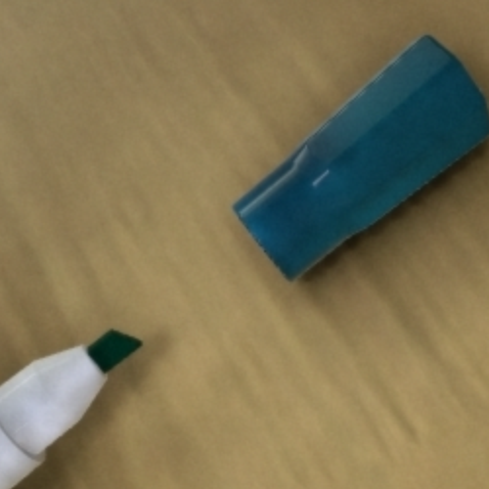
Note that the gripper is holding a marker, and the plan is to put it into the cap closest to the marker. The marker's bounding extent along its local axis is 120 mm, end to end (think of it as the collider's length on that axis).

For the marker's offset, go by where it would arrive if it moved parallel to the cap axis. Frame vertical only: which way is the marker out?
Toward the top
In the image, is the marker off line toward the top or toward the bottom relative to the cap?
Toward the top
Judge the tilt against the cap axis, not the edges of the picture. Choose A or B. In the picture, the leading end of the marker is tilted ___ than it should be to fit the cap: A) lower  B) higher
A
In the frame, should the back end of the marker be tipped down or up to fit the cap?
down
